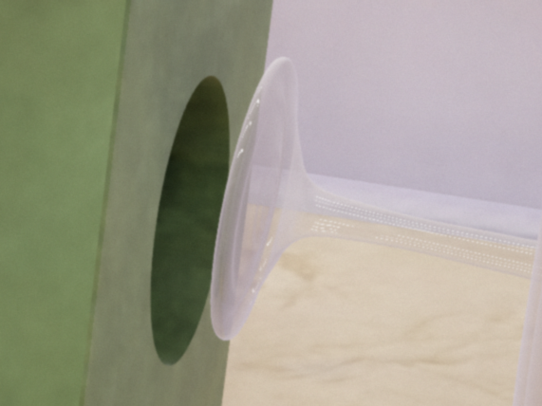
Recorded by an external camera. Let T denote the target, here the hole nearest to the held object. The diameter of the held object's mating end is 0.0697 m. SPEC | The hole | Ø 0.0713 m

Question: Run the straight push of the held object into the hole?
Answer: Not yet. Tilt the held object's back end 4 degrees toward the top of the picture, pivoting on its leading end. Shift the held object 7.7 mm toward the bottom of the picture and 1.8 mm further from the camera. Then push it straight in.
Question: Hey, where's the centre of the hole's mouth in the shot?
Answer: (192, 221)
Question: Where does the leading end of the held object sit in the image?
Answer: (249, 198)
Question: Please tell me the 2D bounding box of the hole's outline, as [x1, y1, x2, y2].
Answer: [150, 75, 229, 365]
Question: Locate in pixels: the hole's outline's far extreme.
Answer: (222, 225)
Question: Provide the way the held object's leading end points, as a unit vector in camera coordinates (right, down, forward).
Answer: [-0.96, -0.22, 0.16]
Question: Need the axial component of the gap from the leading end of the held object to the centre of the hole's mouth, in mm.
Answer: 13.6 mm
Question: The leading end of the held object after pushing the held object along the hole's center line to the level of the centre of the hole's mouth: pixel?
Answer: (195, 189)
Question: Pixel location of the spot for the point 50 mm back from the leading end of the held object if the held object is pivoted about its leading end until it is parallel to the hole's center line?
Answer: (454, 229)
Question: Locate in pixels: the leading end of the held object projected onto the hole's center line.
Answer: (246, 229)
